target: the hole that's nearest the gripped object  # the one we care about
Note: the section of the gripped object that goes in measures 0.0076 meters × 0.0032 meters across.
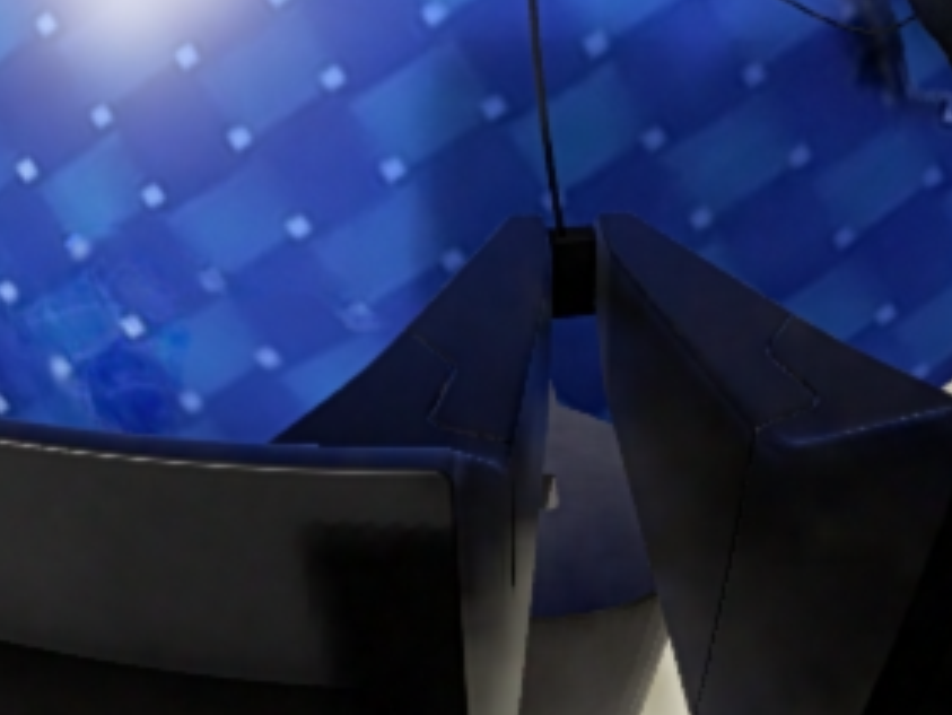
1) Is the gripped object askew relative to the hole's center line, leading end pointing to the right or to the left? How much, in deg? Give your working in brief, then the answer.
Leading end at (568, 311)
30 mm back along its center line: (573, 78)
If it were straight, that would be at (613, 66)
The difference has a component of 37.6 px to the left
At about 9.18 px/mm, that's 37.6 / 9.18 = 4.1 mm
Its rear end leans asin(4.1 / 30) = 8° that way, so its leading end points to the right
=> right, 8°

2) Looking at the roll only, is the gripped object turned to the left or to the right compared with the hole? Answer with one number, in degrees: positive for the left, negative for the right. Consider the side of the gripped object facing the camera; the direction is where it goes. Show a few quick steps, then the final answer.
Across its leading end, its midline runs from (539, 314) to (597, 308)
Matched to the hole, that would run from (539, 312) to (598, 310)
So it's rolled about 6° to the right
=> -6

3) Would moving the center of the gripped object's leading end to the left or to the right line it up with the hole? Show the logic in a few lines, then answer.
Leading end at (568, 311), hole at (507, 486)
Gap along the axis ≈ 26.2 mm
Pushed straight in, it lands at (532, 489)
Its miss has a component of 25.1 px to the right
Scale that way ≈ 7.75 px/mm
Offset = 25.1 / 7.75 = 3.2 mm
=> left

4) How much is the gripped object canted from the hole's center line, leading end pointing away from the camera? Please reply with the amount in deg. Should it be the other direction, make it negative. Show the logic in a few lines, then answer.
If it were straight, the gripped object would be seen about 67° from end-on
It's seen about 54° from end-on
Its rear end leans 67 - 54 = 13° nearer to the camera, so its leading end points further from the camera
=> 13

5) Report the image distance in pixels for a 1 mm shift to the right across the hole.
7.8

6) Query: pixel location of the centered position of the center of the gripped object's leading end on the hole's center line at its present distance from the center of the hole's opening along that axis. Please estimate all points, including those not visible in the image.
(541, 308)
